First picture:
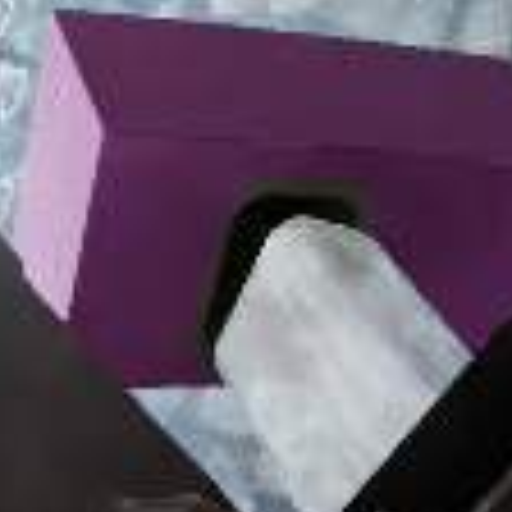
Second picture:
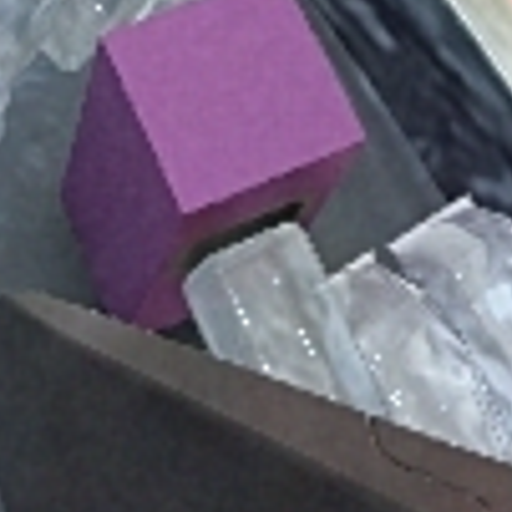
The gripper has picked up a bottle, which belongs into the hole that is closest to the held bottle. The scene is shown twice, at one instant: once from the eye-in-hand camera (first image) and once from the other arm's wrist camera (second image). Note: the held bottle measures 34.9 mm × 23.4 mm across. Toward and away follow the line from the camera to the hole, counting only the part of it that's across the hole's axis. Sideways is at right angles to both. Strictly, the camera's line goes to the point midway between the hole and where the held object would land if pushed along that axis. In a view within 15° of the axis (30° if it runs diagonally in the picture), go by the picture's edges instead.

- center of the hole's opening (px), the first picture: (279, 279)
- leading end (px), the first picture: (290, 298)
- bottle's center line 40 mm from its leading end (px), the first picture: (384, 432)
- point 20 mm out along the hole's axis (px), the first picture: (317, 345)
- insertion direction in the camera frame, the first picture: [-0.31, -0.60, 0.74]
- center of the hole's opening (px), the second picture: (242, 236)
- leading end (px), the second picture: (238, 252)
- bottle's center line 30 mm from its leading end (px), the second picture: (286, 353)
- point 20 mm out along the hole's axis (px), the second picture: (271, 304)
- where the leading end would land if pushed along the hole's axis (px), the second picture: (234, 241)
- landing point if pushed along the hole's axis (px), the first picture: (285, 289)
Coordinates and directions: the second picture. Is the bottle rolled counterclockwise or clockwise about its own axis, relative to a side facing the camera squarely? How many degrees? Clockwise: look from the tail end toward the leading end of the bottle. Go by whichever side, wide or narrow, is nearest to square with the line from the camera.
clockwise, 33°
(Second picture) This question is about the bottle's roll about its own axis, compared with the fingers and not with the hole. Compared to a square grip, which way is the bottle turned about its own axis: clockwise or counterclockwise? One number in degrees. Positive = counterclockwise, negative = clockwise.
14
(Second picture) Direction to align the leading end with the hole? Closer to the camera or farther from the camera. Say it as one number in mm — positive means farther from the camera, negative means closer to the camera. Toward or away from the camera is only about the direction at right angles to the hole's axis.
-0.8
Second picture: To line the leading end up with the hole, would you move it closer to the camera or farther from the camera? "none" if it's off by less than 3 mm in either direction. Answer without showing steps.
none
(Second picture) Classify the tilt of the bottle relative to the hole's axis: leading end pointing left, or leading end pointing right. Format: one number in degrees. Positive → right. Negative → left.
-3
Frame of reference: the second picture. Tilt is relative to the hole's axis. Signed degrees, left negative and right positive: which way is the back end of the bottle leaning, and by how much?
+3°
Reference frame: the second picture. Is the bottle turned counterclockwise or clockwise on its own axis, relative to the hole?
clockwise
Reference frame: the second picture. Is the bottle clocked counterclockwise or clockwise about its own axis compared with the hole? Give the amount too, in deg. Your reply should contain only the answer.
clockwise, 13°
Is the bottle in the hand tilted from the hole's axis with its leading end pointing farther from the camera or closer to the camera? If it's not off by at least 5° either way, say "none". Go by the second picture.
none
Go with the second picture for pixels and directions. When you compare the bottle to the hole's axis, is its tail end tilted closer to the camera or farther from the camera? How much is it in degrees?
farther, 3°
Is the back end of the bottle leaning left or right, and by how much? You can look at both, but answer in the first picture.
Right, 4°
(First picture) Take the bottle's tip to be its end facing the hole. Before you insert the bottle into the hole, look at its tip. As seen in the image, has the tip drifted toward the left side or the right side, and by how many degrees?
The left side, 4 degrees
